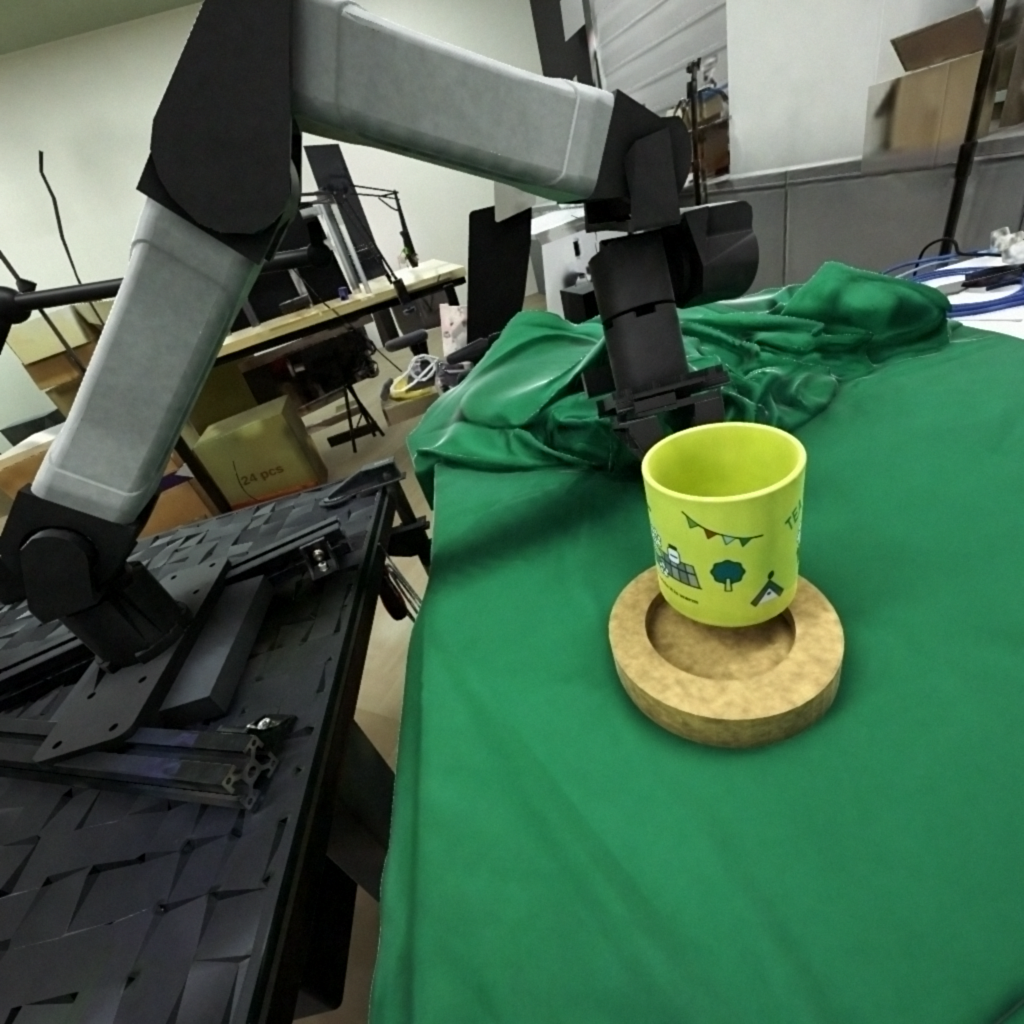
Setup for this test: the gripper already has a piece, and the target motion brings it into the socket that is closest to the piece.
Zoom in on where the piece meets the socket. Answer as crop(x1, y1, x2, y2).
crop(600, 420, 930, 750)
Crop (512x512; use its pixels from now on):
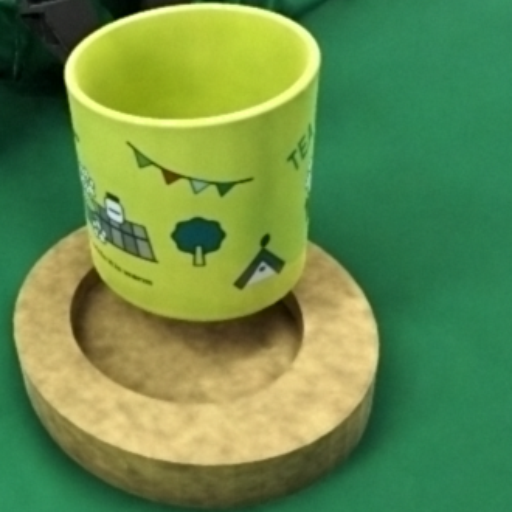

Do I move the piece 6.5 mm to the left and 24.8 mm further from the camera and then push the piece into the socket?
No. That move goes the wrong way. Shift the piece 6.5 mm to the left and 24.8 mm nearer to the camera. Then slide it straight in.
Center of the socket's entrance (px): (180,312)
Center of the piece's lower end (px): (193,250)
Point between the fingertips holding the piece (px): (146,147)
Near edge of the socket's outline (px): (184,404)
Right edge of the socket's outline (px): (303,316)
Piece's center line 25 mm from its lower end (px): (191,205)
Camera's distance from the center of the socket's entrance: 35.6 cm
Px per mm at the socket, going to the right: 2.6
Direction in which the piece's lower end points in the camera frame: [0.26, 0.81, 0.53]
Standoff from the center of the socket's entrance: 12.1 mm
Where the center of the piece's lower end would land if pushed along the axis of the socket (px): (194,270)
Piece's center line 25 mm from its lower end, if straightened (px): (190,206)
